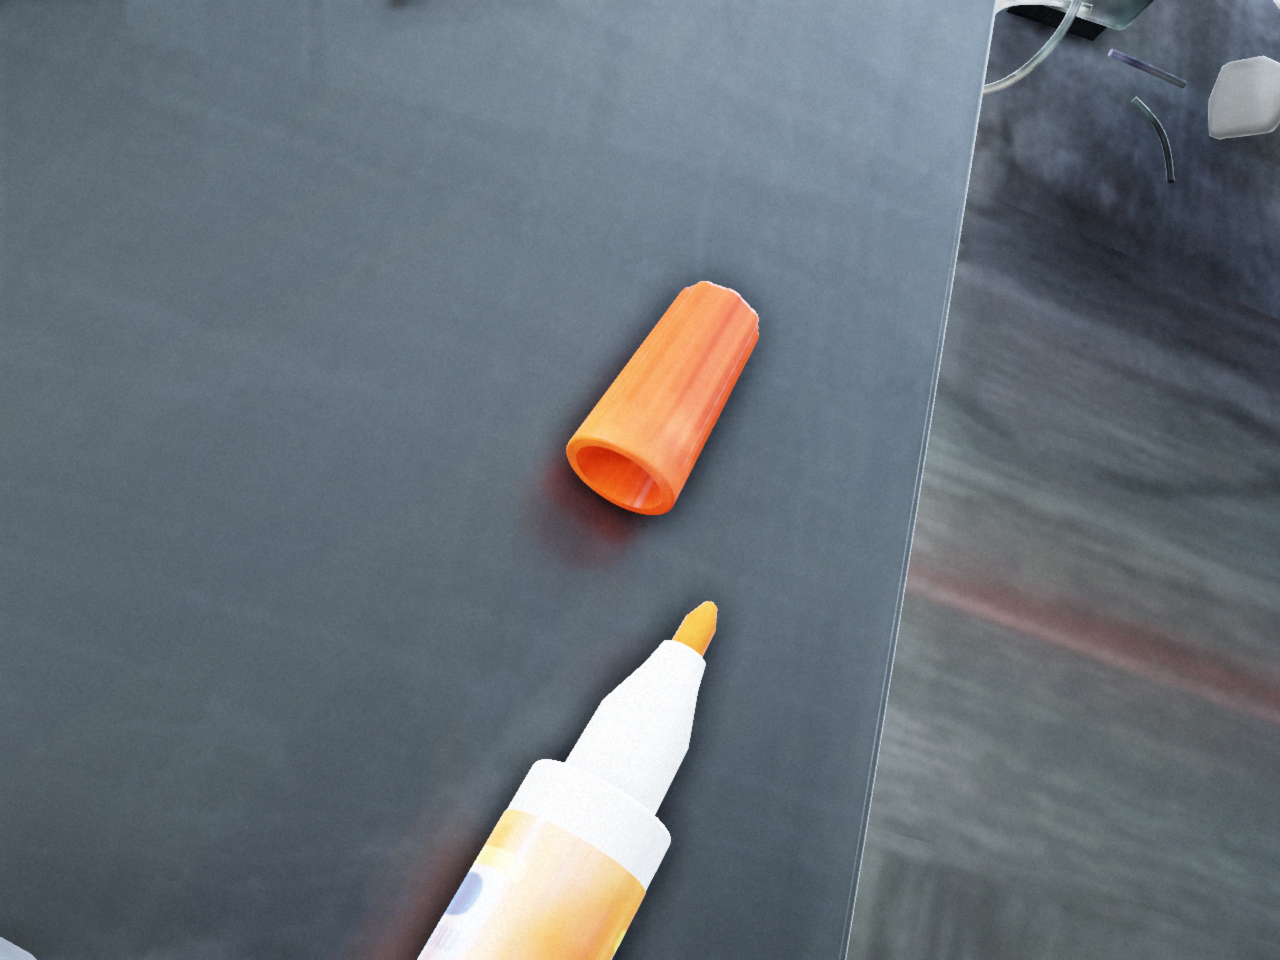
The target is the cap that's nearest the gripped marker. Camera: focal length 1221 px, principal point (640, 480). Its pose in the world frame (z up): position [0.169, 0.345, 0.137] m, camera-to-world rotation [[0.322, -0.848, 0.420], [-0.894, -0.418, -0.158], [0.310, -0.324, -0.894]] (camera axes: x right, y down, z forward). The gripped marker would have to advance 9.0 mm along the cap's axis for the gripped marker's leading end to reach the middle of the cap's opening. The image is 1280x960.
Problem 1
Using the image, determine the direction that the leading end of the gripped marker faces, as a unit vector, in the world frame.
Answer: [0.98, -0.18, -0.01]
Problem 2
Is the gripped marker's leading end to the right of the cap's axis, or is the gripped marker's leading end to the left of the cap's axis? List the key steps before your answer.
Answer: Leading end at (712, 602), cap at (618, 477)
Gap along the axis ≈ 9.0 mm
Pushed straight in, it lands at (747, 537)
Its miss has a component of 141.7 px to the right
Scale that way ≈ 8.69 px/mm
Offset = 141.7 / 8.69 = 16.3 mm
So: Right
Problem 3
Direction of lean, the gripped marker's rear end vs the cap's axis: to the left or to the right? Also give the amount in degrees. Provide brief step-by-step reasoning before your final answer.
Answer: Leading end at (712, 602)
30 mm back along its center line: (578, 844)
If it were straight, that would be at (579, 846)
The difference has a component of 1.7 px to the left
At about 10.11 px/mm, that's 1.7 / 10.11 = 0.2 mm
Its rear end leans asin(0.2 / 30) = 0° that way
So: 0°
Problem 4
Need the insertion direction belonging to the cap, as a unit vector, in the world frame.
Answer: [0.99, -0.17, 0.00]
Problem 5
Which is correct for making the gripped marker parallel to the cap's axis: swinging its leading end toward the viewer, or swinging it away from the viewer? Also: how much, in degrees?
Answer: Toward, 1°
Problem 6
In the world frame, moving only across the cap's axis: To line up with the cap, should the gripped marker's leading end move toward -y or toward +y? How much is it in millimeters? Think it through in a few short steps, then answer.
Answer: Move to the right ≈ -16.3 mm, along [-0.17, -0.98, 0.14]
Move away from the viewer ≈ 3.6 mm, along [-0.02, -0.14, -0.99]
y: -16.3 × -0.98 + 3.6 × -0.14 = 15.5 mm
So: +y, 15.5 mm
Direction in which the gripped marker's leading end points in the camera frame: [0.47, -0.76, 0.45]
